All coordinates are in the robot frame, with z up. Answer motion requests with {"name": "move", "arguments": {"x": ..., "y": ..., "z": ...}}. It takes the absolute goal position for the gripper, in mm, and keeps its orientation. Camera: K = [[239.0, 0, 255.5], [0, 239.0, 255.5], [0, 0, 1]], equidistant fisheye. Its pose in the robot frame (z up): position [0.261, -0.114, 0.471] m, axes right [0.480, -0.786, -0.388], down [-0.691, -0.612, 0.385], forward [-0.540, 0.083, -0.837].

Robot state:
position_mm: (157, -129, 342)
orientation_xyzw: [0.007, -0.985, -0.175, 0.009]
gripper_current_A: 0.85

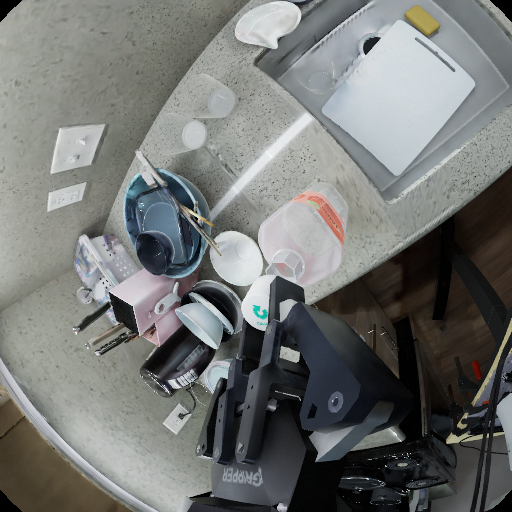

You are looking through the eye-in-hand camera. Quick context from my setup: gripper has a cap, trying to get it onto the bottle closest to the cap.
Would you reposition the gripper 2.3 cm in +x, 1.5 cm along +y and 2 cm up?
{"name": "move", "arguments": {"x": 180, "y": -114, "z": 362}}
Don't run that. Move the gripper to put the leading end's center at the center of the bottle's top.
{"name": "move", "arguments": {"x": 153, "y": -126, "z": 310}}
